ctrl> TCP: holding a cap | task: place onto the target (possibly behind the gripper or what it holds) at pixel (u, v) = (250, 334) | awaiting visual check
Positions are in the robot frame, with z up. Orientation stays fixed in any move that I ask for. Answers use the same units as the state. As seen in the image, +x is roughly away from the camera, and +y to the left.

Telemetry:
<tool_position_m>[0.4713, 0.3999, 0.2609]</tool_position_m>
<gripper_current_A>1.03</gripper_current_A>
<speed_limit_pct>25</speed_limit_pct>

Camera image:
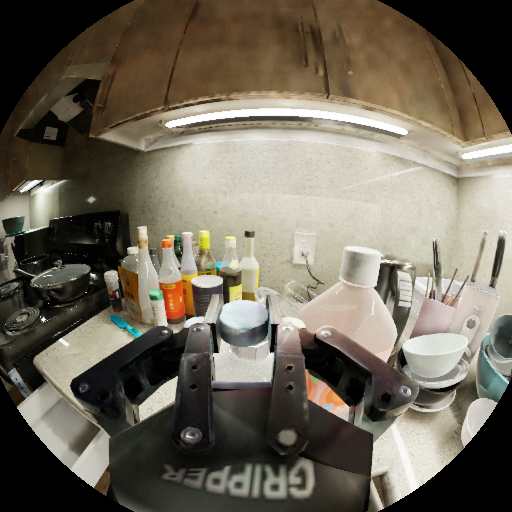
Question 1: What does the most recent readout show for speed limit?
25%
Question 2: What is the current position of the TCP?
[0.4713, 0.3999, 0.2609]
